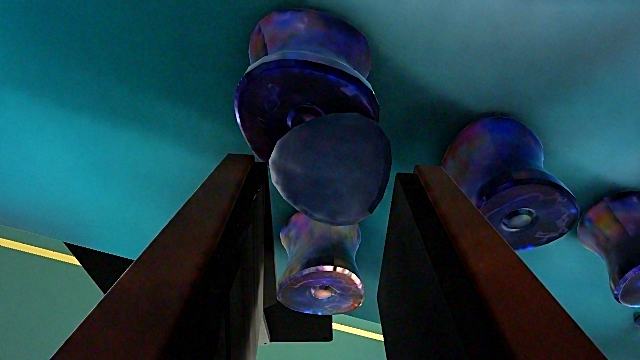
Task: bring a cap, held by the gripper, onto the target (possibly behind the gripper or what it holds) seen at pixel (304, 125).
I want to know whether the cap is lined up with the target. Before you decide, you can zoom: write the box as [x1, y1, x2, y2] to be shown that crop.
[210, 0, 540, 330]
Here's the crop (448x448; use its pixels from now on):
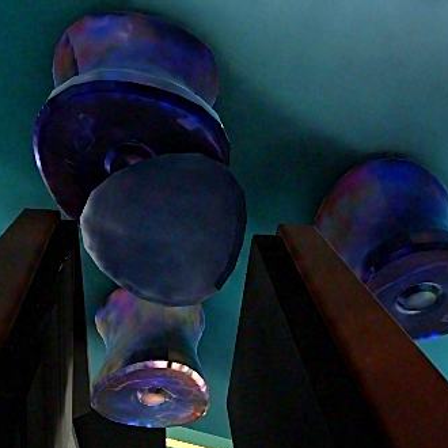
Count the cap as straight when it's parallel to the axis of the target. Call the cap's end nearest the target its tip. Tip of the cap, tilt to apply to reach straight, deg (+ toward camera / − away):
21°
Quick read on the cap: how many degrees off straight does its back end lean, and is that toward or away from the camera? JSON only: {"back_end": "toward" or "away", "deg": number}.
{"back_end": "toward", "deg": 21}
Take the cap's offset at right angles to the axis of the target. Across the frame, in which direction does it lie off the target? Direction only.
right
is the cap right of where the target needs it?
yes
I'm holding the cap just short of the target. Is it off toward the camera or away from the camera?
It's off away from the camera.
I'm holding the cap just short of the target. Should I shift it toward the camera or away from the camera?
I should shift it toward the camera.
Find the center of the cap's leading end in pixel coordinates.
(167, 229)
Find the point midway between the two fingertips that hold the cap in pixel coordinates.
(161, 319)
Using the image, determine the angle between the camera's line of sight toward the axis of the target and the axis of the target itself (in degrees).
36
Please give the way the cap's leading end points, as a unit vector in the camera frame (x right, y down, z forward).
[0.01, -0.38, 0.92]
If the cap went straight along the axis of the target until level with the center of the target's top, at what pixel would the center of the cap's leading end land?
(166, 211)
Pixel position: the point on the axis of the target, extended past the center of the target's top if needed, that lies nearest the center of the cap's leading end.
(127, 188)
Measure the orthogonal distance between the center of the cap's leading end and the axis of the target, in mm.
7.9
